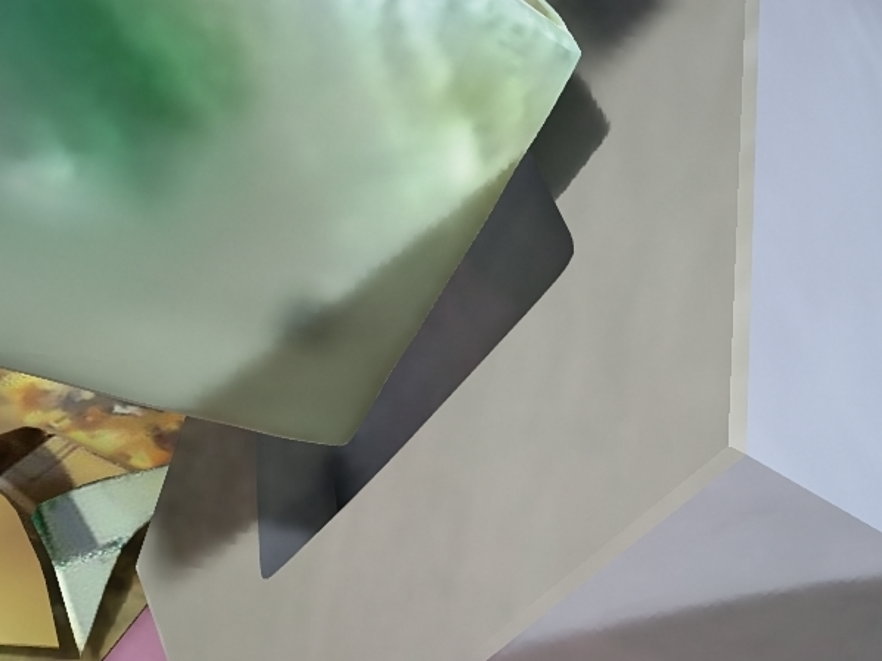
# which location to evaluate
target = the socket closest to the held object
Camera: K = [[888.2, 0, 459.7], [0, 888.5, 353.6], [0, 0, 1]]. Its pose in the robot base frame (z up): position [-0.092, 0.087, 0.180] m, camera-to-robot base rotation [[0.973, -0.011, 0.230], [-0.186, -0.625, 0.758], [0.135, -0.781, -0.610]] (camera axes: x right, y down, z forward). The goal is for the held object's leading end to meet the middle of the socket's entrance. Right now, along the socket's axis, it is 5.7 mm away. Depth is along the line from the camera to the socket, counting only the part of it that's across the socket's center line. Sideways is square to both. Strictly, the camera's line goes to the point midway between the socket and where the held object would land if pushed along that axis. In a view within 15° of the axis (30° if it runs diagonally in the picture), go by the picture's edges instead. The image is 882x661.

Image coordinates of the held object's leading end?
[412, 163]
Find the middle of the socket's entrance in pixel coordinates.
[372, 288]
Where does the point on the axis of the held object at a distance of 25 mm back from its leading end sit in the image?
[267, 100]
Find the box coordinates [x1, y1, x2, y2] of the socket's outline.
[255, 27, 584, 596]
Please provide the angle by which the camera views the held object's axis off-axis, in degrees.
69.7
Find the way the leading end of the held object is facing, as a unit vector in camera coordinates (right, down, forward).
[0.84, 0.28, 0.46]
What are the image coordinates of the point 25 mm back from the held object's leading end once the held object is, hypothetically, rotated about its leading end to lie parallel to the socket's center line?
[279, 77]
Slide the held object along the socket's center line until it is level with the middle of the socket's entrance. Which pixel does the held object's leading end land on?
[439, 181]
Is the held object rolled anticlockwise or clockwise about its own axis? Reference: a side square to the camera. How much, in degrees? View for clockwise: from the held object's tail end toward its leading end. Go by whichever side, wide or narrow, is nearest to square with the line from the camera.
19.9 degrees clockwise
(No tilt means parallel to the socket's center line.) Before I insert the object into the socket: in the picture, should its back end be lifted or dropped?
Lifted
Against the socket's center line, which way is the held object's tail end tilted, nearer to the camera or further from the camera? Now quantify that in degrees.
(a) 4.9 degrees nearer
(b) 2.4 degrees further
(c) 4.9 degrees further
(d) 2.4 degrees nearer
b
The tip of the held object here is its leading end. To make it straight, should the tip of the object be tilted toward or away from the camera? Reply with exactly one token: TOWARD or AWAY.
AWAY
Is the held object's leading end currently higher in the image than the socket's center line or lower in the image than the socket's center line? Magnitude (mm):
21.1 mm higher
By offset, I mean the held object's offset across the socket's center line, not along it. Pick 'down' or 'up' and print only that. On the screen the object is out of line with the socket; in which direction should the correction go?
down
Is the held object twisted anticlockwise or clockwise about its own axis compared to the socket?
anticlockwise
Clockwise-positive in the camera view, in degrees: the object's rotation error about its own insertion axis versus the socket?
-2.9°
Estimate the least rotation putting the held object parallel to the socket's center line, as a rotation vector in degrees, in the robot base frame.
[-1, 9, -1]
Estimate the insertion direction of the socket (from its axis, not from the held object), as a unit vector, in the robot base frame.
[0.85, 0.00, -0.52]
